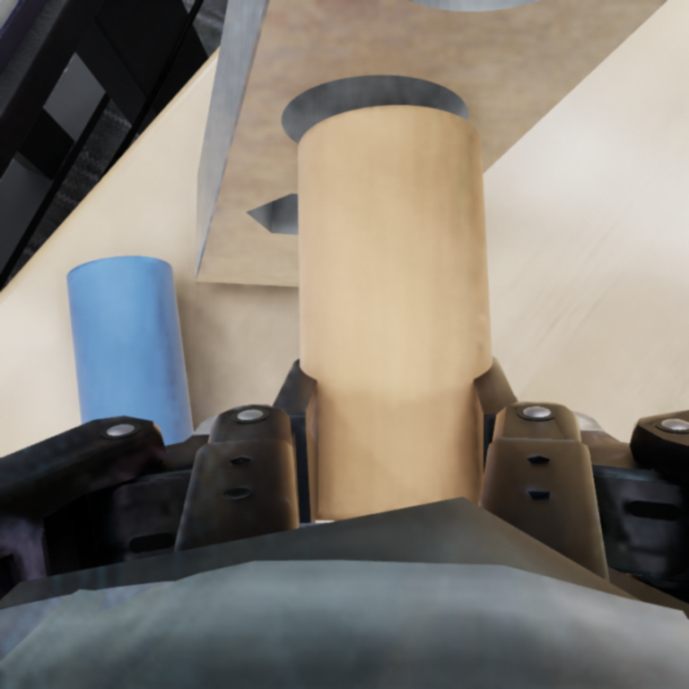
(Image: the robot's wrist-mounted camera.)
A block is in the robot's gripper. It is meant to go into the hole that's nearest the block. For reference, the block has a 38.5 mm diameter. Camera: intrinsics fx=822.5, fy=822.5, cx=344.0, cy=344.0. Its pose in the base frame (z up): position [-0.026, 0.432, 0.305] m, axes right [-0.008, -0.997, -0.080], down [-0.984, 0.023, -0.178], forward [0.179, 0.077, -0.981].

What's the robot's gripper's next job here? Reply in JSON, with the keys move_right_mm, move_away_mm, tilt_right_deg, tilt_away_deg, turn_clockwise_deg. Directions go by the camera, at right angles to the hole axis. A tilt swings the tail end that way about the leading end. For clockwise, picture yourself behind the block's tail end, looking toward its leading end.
{"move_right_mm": -2.9, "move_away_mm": -0.1, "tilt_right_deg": -1, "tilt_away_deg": 0, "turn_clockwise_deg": 0}

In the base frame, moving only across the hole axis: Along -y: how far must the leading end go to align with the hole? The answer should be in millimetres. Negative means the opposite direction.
-2.9

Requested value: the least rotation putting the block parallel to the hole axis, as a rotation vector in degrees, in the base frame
[0, 0, -1]

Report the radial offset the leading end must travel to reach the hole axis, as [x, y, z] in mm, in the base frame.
[0.0, 2.9, 0.2]

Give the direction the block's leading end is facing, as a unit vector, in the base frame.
[1.00, 0.01, 0.00]
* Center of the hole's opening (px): (374, 122)
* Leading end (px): (389, 146)
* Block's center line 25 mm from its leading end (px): (392, 262)
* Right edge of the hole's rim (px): (469, 119)
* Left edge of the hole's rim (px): (280, 125)
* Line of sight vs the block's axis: 66°
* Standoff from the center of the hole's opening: 5.5 mm
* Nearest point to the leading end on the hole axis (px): (374, 147)
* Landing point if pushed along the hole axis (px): (388, 122)
